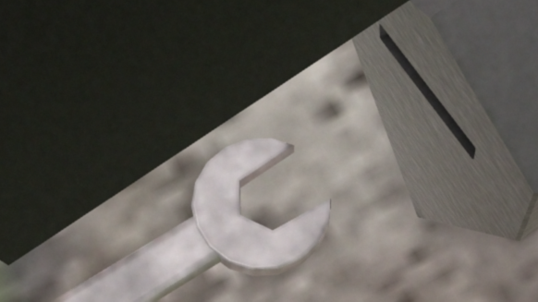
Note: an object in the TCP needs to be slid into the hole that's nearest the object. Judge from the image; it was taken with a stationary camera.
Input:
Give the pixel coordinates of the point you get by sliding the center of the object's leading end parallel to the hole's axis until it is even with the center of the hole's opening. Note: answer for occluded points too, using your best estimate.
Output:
[416, 106]
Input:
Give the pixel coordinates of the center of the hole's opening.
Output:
[425, 90]
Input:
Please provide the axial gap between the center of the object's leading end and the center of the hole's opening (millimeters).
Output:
21
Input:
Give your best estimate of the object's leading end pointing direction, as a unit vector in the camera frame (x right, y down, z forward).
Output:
[0.85, -0.48, 0.23]
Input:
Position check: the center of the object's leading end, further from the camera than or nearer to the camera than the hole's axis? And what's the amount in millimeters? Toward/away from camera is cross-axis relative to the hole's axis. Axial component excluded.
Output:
12 mm further
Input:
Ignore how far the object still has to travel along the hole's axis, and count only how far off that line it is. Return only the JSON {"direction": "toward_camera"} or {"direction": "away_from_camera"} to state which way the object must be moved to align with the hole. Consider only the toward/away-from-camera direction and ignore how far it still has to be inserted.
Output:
{"direction": "toward_camera"}
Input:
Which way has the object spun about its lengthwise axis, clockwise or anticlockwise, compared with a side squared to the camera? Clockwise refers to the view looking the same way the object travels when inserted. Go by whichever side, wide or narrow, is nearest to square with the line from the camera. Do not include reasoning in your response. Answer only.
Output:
anticlockwise
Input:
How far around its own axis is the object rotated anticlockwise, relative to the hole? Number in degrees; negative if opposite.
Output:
1
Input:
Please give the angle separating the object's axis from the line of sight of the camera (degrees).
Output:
77
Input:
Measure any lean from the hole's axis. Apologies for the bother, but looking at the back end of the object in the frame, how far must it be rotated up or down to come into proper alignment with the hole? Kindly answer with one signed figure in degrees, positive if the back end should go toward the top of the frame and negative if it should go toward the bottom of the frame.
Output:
-2°
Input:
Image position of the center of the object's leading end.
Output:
[312, 174]
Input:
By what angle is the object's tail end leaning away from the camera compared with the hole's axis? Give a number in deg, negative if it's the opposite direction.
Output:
-7
